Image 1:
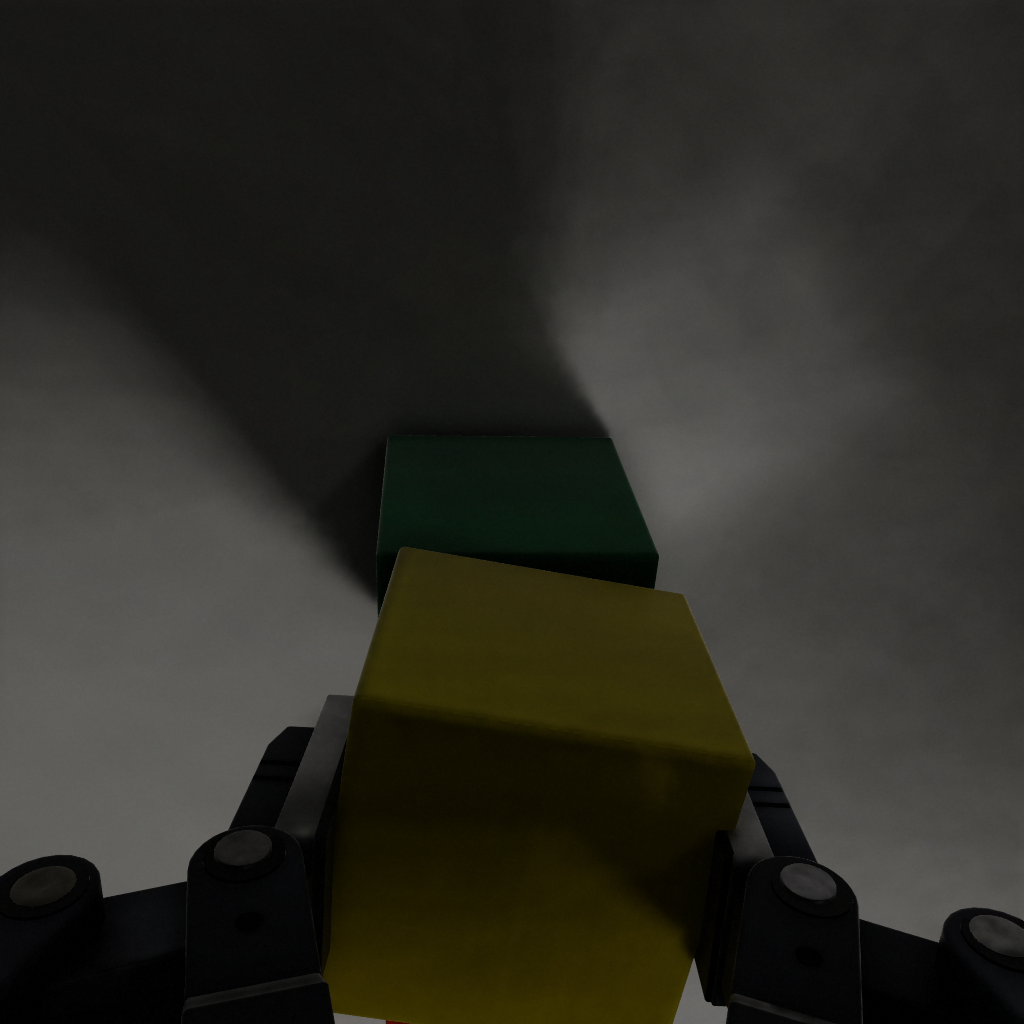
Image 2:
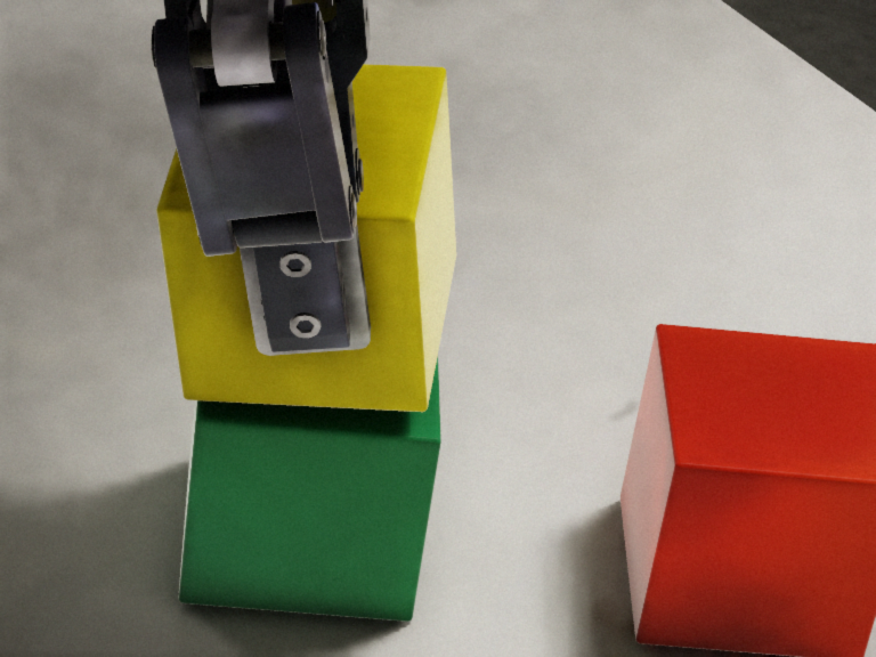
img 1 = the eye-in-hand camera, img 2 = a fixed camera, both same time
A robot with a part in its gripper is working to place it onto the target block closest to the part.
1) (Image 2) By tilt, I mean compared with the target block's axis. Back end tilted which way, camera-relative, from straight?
Toward the camera.

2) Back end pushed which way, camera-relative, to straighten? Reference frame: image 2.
Away from the camera.

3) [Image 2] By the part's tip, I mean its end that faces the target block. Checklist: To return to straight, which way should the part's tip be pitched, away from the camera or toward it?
The tip should be pitched 5° toward the camera.

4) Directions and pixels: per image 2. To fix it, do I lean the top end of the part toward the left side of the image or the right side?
Right side

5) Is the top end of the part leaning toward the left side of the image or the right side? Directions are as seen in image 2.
Left side

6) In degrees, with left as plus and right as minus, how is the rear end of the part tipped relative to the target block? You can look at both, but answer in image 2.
+10°

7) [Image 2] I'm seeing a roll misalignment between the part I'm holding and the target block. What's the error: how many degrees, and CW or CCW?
8° CW

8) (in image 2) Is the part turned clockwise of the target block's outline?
Yes.
